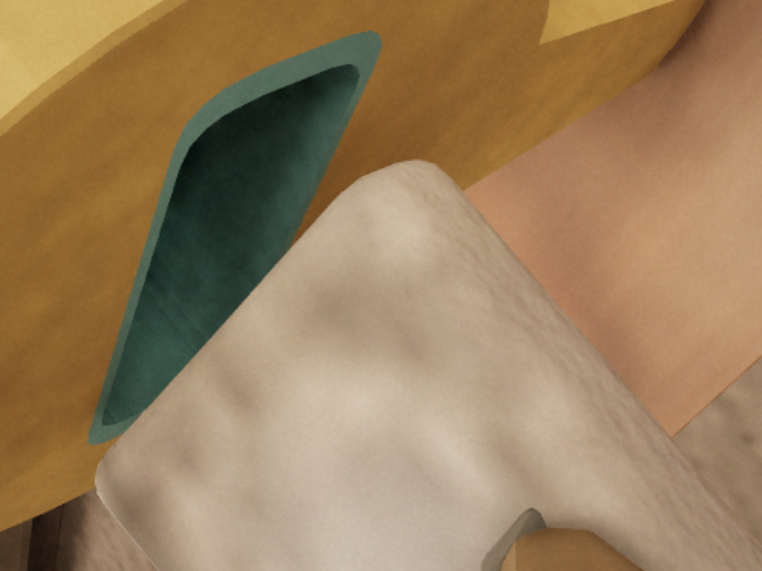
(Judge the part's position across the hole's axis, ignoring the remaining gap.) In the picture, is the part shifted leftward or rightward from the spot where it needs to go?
It's shifted leftward.
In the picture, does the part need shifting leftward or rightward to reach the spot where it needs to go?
It needs shifting rightward.
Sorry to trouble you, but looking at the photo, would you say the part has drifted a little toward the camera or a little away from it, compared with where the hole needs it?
toward
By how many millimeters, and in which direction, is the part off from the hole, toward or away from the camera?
2 mm toward the camera
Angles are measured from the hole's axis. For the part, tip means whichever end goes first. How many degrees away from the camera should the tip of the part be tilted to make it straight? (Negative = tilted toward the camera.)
7°
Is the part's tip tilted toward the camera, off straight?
Yes.
